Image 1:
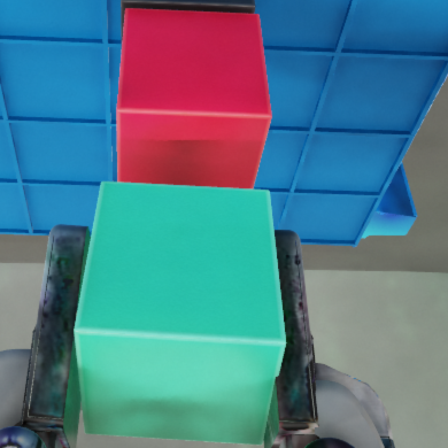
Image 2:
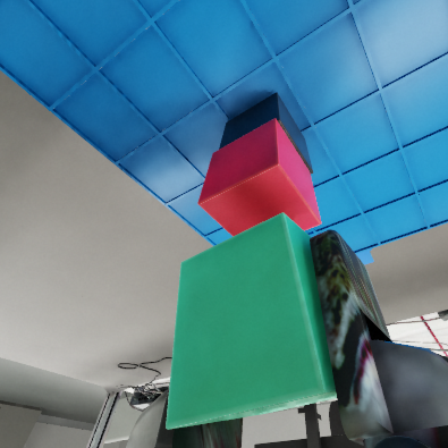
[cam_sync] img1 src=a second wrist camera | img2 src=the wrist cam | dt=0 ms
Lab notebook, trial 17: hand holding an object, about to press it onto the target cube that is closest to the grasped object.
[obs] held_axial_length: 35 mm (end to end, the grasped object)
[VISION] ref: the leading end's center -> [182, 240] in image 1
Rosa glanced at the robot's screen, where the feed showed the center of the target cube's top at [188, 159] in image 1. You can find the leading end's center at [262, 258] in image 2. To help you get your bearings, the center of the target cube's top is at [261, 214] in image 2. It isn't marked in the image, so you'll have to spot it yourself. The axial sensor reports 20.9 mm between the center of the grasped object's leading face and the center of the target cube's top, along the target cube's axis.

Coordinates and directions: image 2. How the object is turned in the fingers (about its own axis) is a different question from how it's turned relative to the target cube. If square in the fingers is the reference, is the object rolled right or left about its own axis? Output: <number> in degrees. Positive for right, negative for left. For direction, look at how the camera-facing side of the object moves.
1

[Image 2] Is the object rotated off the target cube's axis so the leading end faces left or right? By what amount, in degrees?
left, 8°

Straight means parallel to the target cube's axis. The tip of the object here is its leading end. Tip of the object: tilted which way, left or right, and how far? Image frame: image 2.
8° to the left

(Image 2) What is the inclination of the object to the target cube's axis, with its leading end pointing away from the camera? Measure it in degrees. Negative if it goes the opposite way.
-8

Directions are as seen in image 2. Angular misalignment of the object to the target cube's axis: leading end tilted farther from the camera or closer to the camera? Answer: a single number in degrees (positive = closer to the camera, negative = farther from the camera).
8

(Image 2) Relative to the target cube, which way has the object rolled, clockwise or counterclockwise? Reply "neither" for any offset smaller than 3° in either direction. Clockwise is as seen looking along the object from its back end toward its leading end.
neither

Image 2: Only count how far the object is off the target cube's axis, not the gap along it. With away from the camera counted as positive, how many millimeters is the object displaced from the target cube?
-2.2 mm

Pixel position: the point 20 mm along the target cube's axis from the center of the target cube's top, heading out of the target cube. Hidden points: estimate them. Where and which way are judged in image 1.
[189, 233]

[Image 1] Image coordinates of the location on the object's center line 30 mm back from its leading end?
[177, 367]

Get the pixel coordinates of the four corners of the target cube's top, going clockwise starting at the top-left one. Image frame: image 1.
[115, 109], [273, 116], [251, 201], [116, 196]

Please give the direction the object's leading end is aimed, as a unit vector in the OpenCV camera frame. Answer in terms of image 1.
[0.05, -0.59, 0.81]

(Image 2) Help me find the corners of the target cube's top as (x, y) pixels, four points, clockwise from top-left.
[195, 203], [278, 162], [322, 224], [249, 253]

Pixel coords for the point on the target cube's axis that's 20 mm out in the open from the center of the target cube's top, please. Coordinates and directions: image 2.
[261, 260]

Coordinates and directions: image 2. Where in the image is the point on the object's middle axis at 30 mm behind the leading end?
[280, 378]

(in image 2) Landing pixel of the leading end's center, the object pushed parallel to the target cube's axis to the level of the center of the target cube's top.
[263, 210]

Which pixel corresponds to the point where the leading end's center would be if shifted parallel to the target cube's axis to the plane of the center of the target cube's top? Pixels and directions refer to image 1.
[181, 163]
